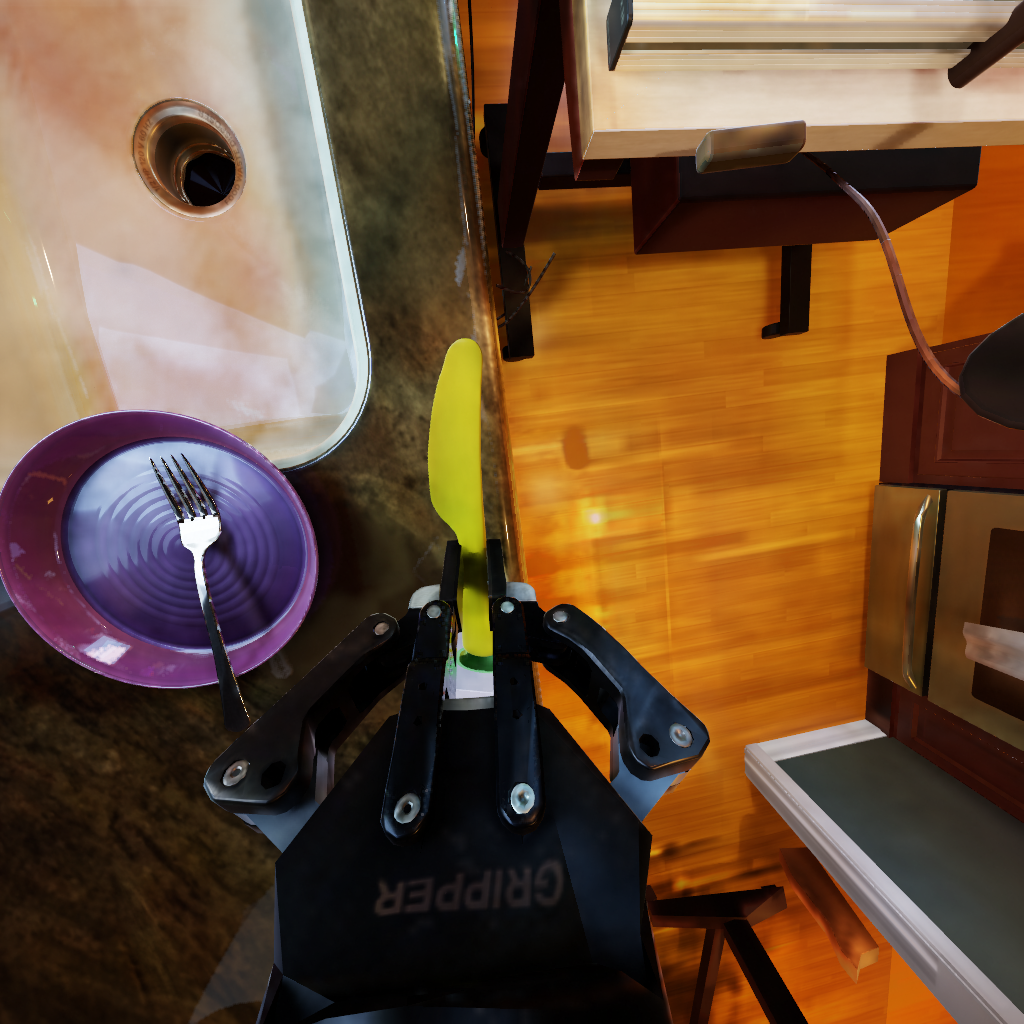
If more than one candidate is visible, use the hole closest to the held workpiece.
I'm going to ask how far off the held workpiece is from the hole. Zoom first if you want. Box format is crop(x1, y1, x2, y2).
crop(400, 560, 550, 710)
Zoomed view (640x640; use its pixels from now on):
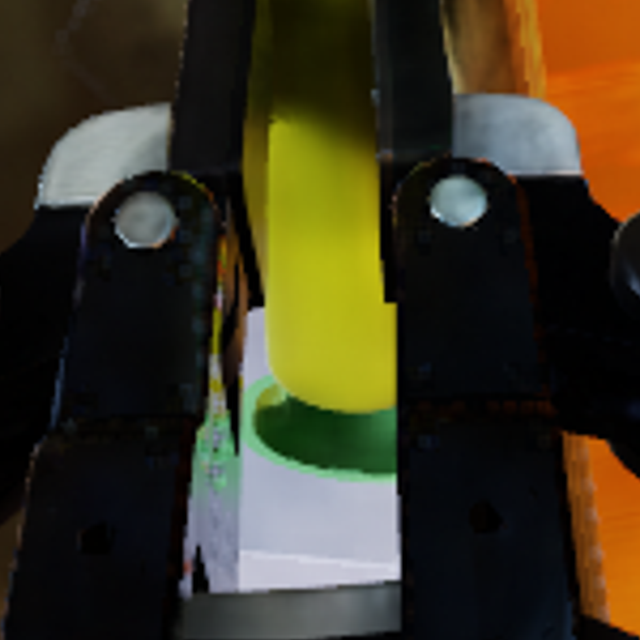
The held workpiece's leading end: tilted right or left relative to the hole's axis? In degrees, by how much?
Right, 8°
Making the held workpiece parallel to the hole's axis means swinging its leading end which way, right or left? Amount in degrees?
Left, 8°
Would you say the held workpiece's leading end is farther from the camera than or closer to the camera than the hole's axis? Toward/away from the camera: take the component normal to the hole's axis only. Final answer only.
Farther
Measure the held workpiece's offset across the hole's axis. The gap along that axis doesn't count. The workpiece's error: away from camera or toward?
Away from the camera.
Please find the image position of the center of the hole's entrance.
[356, 423]
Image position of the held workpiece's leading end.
[355, 402]
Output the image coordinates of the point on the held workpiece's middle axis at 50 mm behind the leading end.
[334, 157]
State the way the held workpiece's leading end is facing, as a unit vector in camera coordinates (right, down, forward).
[0.00, 0.83, 0.56]
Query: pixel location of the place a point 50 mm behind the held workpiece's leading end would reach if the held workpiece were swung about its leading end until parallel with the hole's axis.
[388, 167]
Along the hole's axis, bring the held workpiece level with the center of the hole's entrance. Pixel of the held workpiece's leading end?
[354, 403]
